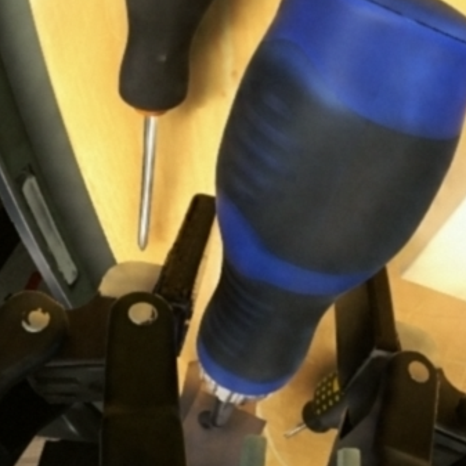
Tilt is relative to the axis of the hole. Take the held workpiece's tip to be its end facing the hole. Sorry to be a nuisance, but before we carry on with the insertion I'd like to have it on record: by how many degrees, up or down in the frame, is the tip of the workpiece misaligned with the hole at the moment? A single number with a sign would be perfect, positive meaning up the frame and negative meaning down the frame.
-7°
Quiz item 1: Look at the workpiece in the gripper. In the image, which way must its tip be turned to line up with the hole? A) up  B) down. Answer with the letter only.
A
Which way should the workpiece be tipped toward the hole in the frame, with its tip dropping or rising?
rising
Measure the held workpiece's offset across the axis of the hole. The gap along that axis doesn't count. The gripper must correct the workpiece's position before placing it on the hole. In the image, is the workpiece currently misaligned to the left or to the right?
To the right
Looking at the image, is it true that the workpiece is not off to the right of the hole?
No
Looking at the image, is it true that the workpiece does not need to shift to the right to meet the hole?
Yes
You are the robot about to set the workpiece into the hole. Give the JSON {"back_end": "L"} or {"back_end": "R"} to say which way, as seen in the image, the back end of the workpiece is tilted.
{"back_end": "R"}
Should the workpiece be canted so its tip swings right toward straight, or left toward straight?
Right
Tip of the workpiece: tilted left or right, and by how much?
Left by 3°
